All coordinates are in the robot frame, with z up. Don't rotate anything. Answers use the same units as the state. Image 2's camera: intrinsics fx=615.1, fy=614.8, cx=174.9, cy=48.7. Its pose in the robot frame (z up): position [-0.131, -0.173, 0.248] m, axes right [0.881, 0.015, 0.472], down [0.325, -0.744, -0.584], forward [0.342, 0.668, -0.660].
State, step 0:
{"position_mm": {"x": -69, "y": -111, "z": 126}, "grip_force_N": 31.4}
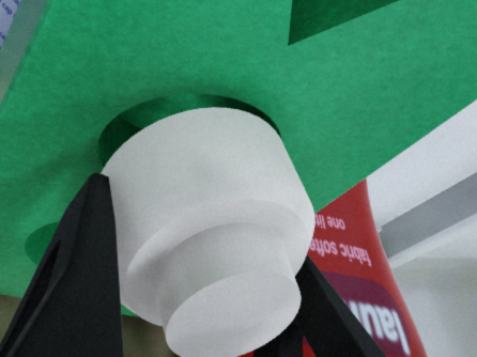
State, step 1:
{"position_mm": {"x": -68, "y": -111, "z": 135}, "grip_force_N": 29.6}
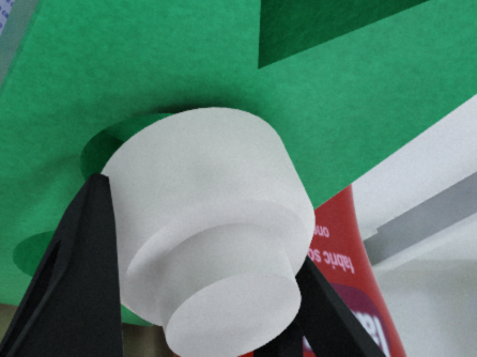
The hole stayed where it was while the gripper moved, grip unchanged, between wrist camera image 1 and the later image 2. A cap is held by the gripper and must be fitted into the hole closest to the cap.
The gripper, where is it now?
{"x": -68, "y": -111, "z": 135}
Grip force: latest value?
29.6 N
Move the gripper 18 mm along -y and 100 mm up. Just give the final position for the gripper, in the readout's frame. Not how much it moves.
{"x": -68, "y": -129, "z": 235}
